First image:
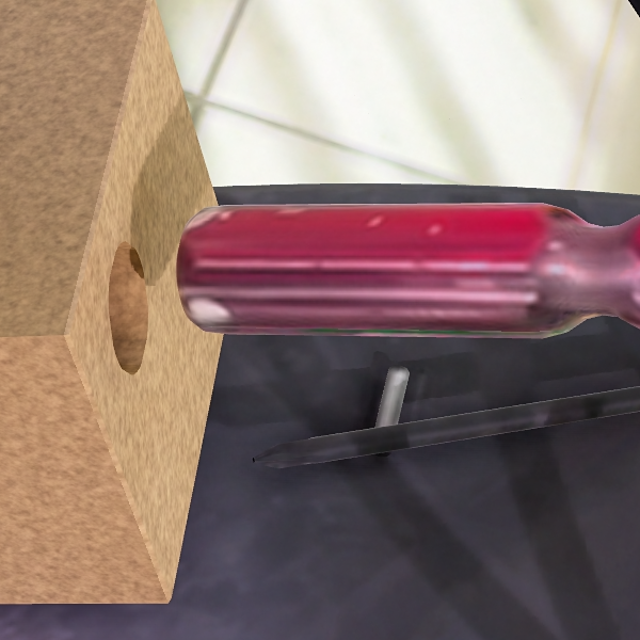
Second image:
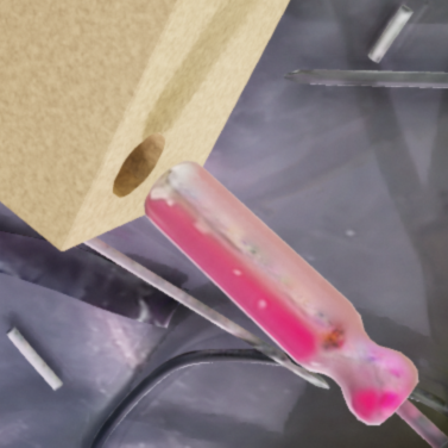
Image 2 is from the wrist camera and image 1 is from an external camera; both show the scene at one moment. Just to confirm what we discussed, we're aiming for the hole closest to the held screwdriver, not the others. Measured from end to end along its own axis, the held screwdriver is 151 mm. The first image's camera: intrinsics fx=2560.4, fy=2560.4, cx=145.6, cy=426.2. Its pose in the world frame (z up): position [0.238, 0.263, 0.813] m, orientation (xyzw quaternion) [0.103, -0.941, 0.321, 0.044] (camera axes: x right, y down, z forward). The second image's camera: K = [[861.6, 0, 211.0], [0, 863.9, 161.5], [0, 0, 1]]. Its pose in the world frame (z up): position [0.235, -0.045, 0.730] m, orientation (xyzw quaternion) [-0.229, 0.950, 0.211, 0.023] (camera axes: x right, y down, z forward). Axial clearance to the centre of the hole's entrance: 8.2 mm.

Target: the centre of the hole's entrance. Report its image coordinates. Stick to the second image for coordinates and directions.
[139, 165]
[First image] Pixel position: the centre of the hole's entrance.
[128, 308]
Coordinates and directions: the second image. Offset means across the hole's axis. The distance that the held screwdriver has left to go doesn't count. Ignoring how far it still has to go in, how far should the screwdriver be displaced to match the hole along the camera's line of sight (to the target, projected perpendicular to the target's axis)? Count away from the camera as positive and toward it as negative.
+5.0 mm
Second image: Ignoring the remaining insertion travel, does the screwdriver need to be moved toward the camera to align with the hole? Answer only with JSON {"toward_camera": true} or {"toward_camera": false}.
{"toward_camera": false}
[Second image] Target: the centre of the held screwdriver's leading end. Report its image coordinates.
[161, 180]
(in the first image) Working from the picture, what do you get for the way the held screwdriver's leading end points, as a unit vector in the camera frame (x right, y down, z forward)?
[-0.93, -0.03, 0.37]
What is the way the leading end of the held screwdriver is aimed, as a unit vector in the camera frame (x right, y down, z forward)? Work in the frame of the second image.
[-0.71, -0.64, 0.29]
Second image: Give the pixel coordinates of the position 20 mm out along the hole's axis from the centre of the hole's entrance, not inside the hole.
[207, 216]
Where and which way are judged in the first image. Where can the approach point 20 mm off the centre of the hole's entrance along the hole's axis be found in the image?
[275, 302]
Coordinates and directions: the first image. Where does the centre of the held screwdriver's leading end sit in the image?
[184, 269]
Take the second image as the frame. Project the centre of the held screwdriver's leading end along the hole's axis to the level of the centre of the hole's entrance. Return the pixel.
[134, 159]
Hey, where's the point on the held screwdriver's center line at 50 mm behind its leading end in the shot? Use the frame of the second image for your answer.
[333, 341]
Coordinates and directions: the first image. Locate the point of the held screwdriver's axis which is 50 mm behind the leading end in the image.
[562, 271]
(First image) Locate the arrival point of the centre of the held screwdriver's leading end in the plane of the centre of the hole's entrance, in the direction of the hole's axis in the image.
[124, 271]
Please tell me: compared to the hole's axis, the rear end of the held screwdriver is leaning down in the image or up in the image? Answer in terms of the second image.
Down
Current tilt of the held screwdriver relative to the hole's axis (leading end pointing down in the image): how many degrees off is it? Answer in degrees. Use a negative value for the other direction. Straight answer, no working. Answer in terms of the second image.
-6
